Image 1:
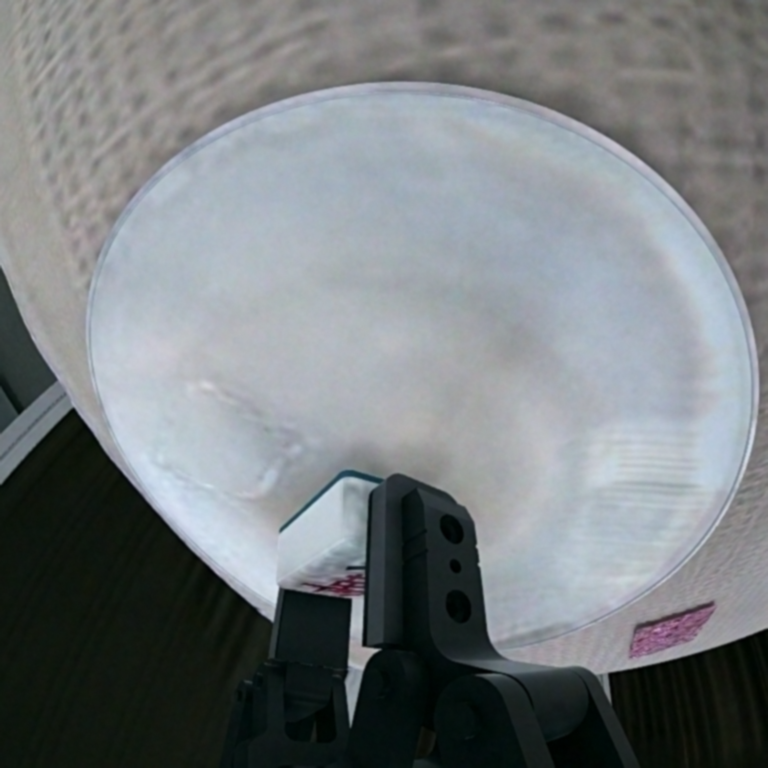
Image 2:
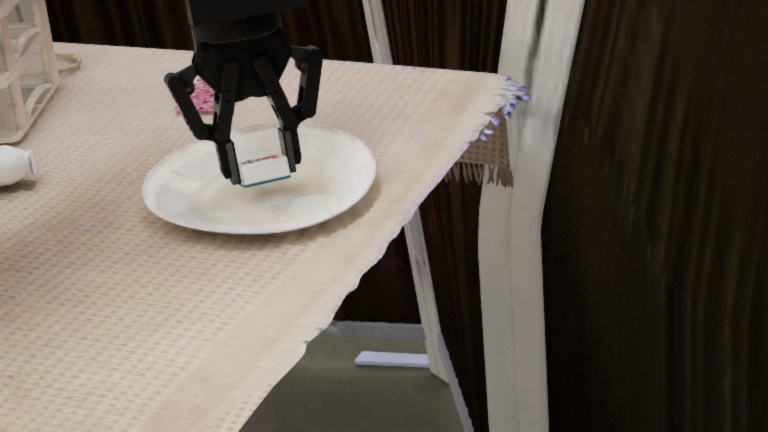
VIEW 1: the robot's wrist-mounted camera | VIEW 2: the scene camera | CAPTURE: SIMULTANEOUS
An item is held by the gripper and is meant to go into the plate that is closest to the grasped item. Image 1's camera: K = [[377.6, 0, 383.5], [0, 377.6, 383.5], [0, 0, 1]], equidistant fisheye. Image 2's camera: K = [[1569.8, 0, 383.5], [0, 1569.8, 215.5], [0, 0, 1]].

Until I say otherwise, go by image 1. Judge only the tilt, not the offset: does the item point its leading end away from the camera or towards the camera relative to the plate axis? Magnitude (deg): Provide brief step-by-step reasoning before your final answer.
Leading end at (359, 515)
10 mm back along its center line: (360, 548)
If it were straight, that would be at (350, 545)
The difference has a component of 1.7 px away from the camera
At about 1.72 px/mm, that's 1.7 / 1.72 = 1.0 mm
Its tail end leans asin(1.0 / 10) = 6° that way, so its leading end points towards the camera
So: Towards, 6 degrees

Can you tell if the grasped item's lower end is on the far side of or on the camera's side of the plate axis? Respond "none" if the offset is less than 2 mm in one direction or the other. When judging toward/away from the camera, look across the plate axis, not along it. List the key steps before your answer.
Image 1: leading end at (359, 515), plate at (368, 500)
Image 2: leading end at (264, 181), plate at (262, 186)
Let g be the gap along the axis, d the offset away from image 1's camera, and s the offset to the right in image 1
s ≈ -1.3 mm
In image 1 it looks 5.1 mm out along the axis: 0.81 g + 0.58 d = 5.1
In image 2 it looks 1.9 mm across the axis (right is positive): 0.83 d - 0.56 s = 1.9
Solving: g = 5.3 mm, d = 1.4 mm
So: none

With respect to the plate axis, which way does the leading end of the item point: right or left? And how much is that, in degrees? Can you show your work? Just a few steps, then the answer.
Leading end at (359, 515)
10 mm back along its center line: (360, 548)
If it were straight, that would be at (350, 545)
The difference has a component of 10.5 px right
At about 3.75 px/mm, that's 10.5 / 3.75 = 2.8 mm
Its tail end leans asin(2.8 / 10) = 16° that way, so its leading end points left
So: Left, 16 degrees

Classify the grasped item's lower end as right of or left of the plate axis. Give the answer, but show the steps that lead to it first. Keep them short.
Leading end at (359, 515), plate at (368, 500)
Gap along the axis ≈ 5.3 mm
Pushed straight in, it lands at (363, 501)
Its miss has a component of 4.6 px left
Scale that way ≈ 3.46 px/mm
Offset = 4.6 / 3.46 = 1.3 mm
So: Left

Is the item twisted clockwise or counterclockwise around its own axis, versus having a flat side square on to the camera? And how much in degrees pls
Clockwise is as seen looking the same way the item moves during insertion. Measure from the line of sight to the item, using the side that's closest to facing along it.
Clockwise, 33 degrees
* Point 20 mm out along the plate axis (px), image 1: (351, 559)
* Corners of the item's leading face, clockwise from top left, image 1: (276, 529), (346, 463), (453, 495), (367, 549)
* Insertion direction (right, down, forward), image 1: [0.19, -0.57, 0.80]
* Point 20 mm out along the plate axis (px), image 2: (260, 165)
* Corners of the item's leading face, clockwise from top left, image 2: (237, 184), (284, 173), (291, 177), (243, 188)
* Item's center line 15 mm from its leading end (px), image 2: (260, 164)
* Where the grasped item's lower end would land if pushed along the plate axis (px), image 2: (264, 186)
